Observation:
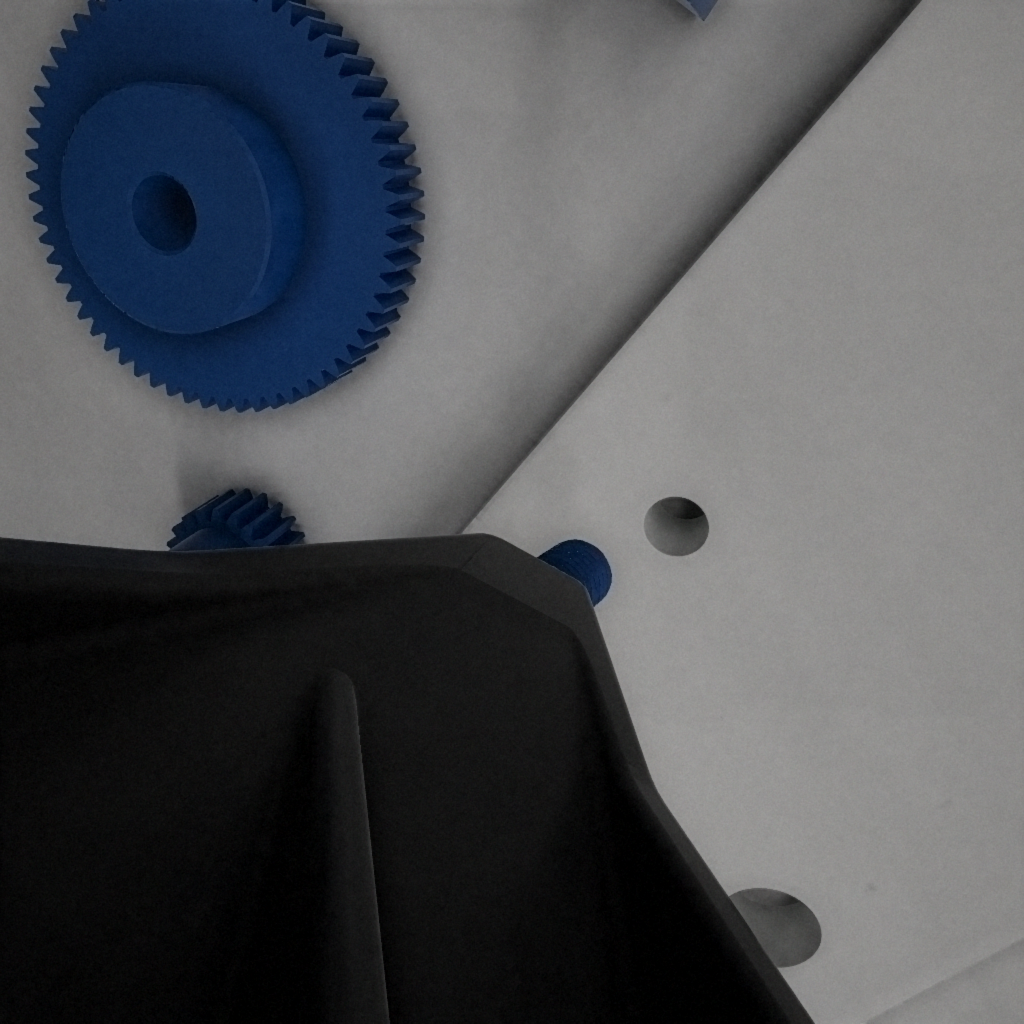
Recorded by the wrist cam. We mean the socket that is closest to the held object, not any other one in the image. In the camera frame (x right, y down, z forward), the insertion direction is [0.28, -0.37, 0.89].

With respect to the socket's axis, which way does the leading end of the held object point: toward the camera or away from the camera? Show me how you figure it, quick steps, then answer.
Leading end at (578, 572)
10 mm back along its center line: (544, 598)
If it were straight, that would be at (559, 612)
The difference has a component of 5.9 px toward the camera
At about 8.07 px/mm, that's 5.9 / 8.07 = 0.7 mm
Its back end leans asin(0.7 / 10) = 4° that way, so its leading end points away from the camera
Final answer: Away
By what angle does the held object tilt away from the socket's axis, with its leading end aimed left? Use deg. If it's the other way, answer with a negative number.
-12
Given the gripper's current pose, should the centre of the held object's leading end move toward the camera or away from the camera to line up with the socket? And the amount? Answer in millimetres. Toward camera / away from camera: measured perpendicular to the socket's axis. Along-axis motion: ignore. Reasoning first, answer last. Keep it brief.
Leading end at (578, 572), socket at (675, 527)
Gap along the axis ≈ 26.9 mm
Pushed straight in, it lands at (618, 492)
Its miss has a component of 11.6 px toward the camera
Scale that way ≈ 6.46 px/mm
Offset = 11.6 / 6.46 = 1.8 mm
Final answer: Away, 1.8 mm
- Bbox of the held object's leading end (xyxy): [546, 538, 612, 606]
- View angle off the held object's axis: 28°
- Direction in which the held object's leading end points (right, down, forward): [0.44, -0.22, 0.87]
